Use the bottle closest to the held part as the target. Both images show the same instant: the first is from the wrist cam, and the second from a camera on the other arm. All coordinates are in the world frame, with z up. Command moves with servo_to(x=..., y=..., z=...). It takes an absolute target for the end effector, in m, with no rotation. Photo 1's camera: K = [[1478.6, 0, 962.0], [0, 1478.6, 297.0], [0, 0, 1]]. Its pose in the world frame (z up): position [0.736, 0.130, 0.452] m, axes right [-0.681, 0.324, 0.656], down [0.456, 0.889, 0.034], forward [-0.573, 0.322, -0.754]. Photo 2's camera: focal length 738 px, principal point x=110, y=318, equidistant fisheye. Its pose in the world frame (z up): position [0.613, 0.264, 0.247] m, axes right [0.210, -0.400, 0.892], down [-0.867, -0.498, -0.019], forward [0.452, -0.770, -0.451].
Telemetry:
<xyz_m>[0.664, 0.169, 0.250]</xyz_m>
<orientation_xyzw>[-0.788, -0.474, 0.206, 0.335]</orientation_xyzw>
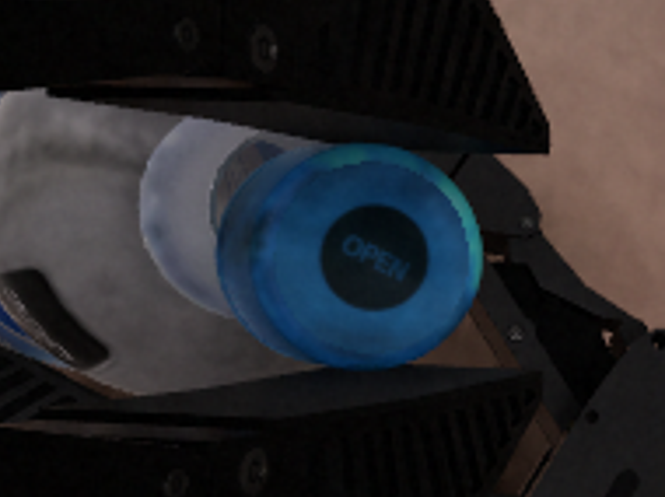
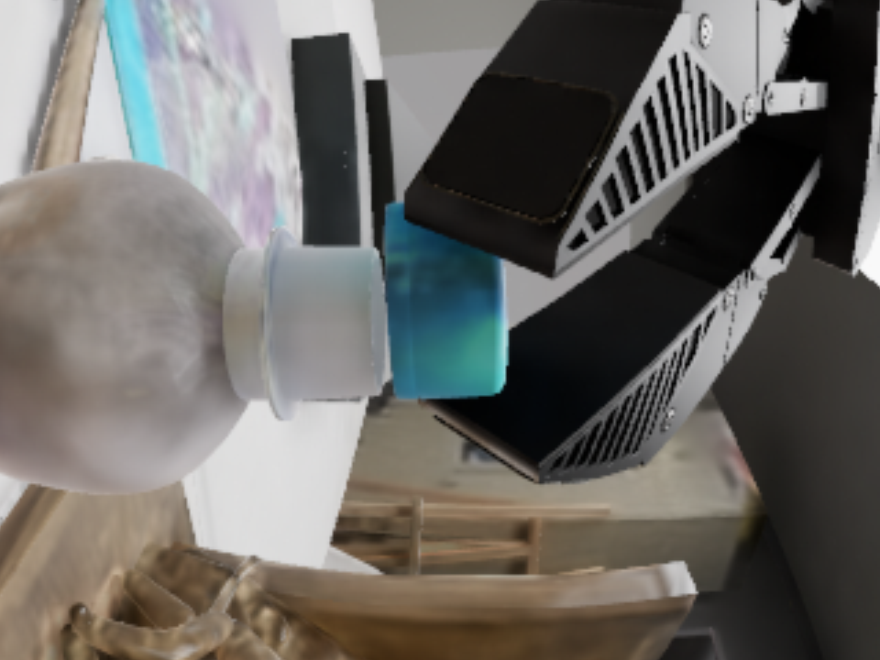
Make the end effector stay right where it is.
servo_to(x=0.664, y=0.169, z=0.250)
